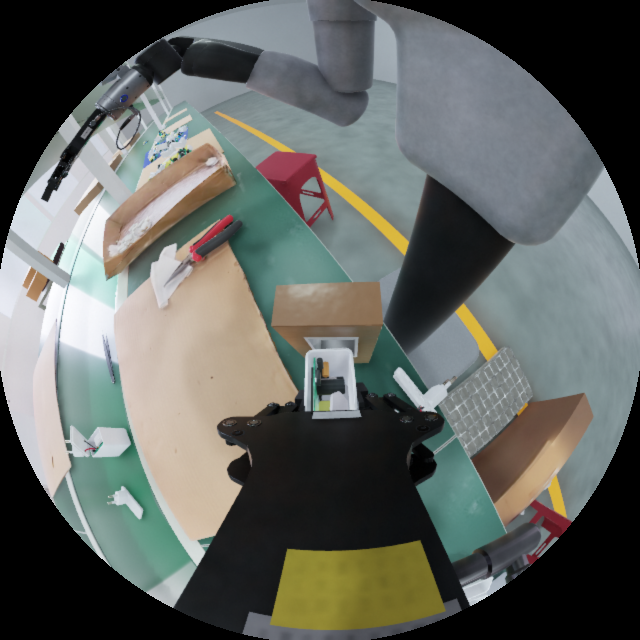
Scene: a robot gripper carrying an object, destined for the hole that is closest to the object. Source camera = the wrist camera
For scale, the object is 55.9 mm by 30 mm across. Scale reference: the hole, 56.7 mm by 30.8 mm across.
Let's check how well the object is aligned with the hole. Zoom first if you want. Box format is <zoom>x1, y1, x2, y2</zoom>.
<zoom>270, 330, 390, 450</zoom>
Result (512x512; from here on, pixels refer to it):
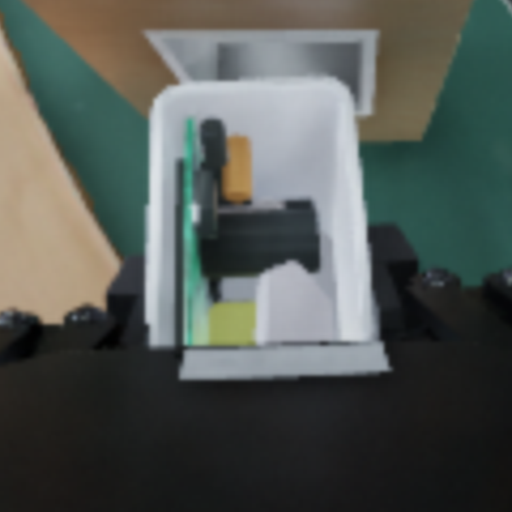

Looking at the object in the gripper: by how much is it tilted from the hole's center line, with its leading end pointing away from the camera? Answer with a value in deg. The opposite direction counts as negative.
20

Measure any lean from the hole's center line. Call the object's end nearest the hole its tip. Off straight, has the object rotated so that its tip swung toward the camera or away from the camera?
Away from the camera

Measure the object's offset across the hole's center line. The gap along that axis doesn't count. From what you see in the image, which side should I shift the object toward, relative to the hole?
The right

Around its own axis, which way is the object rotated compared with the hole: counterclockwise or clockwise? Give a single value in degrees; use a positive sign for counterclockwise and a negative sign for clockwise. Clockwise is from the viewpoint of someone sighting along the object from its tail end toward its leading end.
-3

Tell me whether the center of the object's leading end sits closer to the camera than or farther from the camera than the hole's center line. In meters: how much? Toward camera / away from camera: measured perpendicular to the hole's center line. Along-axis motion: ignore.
Unclear from this view: probably between 0.003 m closer and 0.011 m farther. I'd look again from closer, or from another side.

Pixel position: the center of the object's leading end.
(259, 165)

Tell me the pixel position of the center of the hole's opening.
(276, 81)

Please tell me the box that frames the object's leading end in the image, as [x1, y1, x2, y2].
[161, 73, 340, 233]

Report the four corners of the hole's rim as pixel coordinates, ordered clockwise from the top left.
(161, 38), (363, 36), (361, 112), (214, 112)

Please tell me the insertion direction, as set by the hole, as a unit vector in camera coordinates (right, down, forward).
[0.04, -0.93, 0.36]

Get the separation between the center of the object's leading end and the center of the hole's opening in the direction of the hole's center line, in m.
0.015 m

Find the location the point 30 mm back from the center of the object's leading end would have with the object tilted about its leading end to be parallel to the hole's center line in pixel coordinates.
(254, 336)

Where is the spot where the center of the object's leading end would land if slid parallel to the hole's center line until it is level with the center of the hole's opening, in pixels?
(261, 80)
